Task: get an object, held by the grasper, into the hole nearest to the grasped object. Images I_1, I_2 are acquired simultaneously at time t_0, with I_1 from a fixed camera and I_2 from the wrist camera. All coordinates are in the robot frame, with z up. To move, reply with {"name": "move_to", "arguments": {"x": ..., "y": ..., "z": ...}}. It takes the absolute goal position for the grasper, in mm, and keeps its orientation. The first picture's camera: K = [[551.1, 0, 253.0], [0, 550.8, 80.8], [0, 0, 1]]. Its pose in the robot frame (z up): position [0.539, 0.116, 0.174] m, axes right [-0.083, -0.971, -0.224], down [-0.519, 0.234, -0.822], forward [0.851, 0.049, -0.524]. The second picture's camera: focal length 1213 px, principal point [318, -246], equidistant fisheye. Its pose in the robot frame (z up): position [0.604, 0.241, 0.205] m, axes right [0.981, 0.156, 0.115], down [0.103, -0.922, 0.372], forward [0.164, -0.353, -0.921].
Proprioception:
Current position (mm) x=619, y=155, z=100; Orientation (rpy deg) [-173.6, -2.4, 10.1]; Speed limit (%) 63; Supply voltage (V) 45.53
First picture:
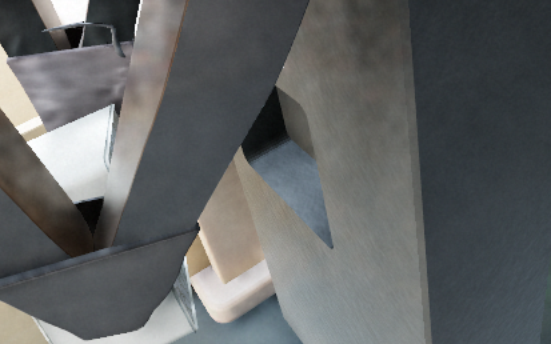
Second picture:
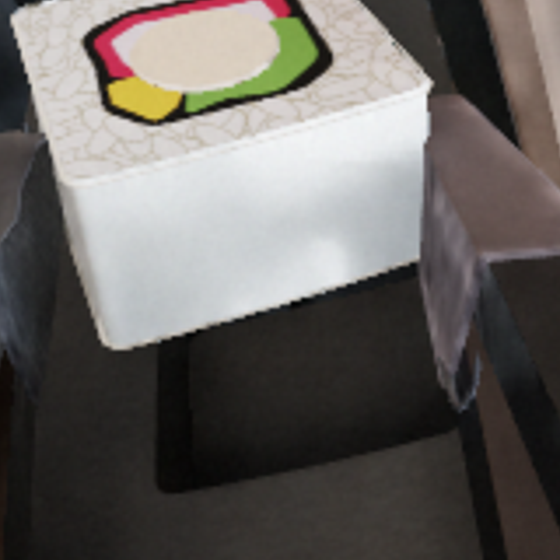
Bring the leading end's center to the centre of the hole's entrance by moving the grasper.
{"name": "move_to", "arguments": {"x": 631, "y": 130, "z": 100}}
